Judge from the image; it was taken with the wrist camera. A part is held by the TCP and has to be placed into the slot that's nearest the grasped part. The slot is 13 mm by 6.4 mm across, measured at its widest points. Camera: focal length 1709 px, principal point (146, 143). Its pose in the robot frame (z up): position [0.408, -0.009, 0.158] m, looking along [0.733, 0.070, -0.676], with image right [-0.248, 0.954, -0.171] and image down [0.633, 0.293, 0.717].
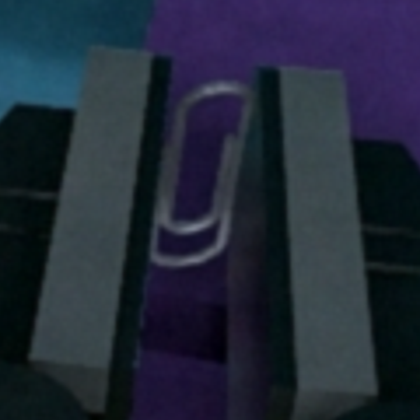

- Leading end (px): (183, 263)
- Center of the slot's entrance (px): (201, 329)
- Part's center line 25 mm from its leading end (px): (208, 112)
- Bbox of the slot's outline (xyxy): [123, 289, 277, 371]
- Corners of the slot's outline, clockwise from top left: (135, 289), (277, 314), (269, 371), (123, 345)
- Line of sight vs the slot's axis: 36.9°
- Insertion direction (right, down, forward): [-0.06, 0.68, 0.73]
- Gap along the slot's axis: 0.9 mm
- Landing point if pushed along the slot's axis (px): (182, 269)
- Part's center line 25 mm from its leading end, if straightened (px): (208, 69)
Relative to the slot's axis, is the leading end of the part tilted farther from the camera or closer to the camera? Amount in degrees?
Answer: Farther, 10.1°
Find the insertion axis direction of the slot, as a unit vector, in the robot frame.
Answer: [0.98, 0.19, 0.00]
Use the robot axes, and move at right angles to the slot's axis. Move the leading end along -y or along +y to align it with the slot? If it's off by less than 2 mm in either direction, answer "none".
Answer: +y
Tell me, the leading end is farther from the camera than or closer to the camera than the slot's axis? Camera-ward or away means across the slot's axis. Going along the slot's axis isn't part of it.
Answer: Farther
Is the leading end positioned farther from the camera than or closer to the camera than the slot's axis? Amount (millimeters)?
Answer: Farther, 6.6 mm
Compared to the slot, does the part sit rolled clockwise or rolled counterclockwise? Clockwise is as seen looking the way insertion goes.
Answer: Counterclockwise
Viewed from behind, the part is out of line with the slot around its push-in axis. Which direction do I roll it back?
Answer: Clockwise
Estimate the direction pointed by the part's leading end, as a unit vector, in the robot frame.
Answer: [0.97, 0.16, -0.17]
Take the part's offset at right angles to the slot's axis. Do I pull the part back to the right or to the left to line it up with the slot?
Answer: right
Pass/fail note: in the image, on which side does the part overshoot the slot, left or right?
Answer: Left
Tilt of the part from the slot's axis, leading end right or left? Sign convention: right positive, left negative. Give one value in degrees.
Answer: -1.3
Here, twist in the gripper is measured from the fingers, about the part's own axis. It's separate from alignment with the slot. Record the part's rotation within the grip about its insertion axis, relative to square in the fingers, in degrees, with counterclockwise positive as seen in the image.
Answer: +14.7°
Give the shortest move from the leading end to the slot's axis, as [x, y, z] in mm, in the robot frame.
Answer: [-0.5, 2.7, 6.5]
